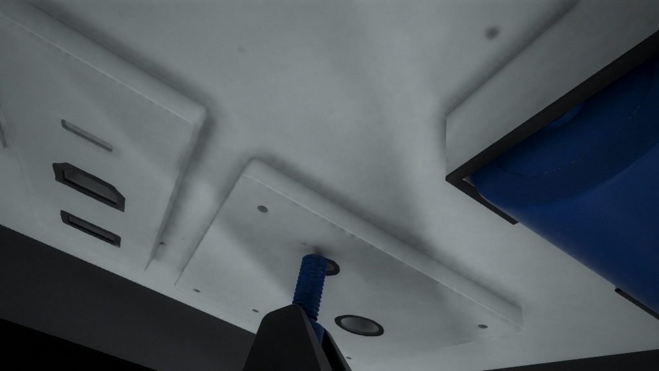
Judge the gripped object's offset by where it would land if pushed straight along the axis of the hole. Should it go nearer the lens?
No

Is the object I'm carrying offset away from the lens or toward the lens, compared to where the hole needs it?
It's offset toward the lens.

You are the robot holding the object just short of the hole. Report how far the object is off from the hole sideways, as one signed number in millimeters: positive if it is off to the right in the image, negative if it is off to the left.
-2.7 mm

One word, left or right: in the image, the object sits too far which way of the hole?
left

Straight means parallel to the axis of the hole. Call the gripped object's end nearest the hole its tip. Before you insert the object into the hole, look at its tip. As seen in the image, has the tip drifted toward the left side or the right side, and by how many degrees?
The left side, 4 degrees

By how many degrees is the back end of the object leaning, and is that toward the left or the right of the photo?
4°, toward the right.
